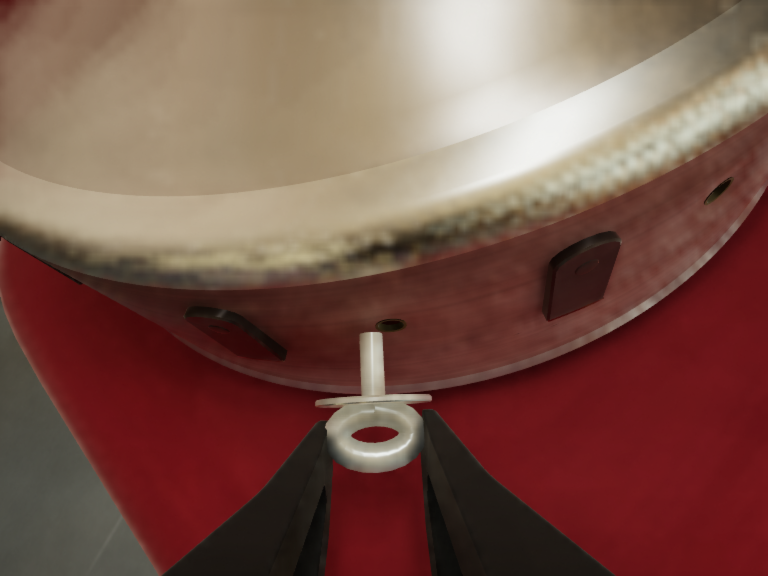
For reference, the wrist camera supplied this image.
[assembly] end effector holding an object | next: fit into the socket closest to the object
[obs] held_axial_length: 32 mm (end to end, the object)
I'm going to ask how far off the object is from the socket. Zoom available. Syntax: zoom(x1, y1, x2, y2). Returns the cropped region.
zoom(270, 260, 470, 460)
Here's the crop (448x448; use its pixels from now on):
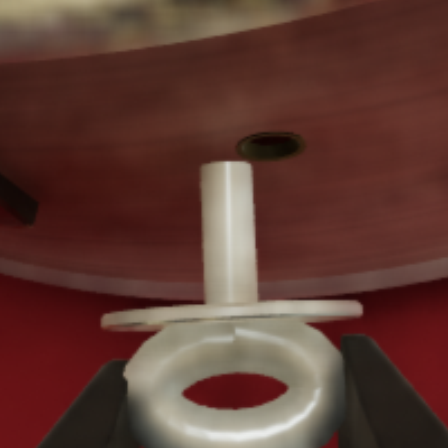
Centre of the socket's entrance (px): [271, 148]
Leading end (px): [225, 166]
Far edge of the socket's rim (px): [271, 159]
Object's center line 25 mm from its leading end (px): [236, 407]
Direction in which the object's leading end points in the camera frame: [-0.05, -0.96, 0.27]
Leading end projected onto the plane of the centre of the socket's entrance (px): [224, 142]
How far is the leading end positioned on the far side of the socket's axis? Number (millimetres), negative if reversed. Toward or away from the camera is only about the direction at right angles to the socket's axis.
-2.5
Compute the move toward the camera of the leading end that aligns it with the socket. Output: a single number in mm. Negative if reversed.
-2.5
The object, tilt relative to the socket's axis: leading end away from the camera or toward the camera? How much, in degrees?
Toward, 12°
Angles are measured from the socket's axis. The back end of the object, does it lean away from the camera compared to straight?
Yes
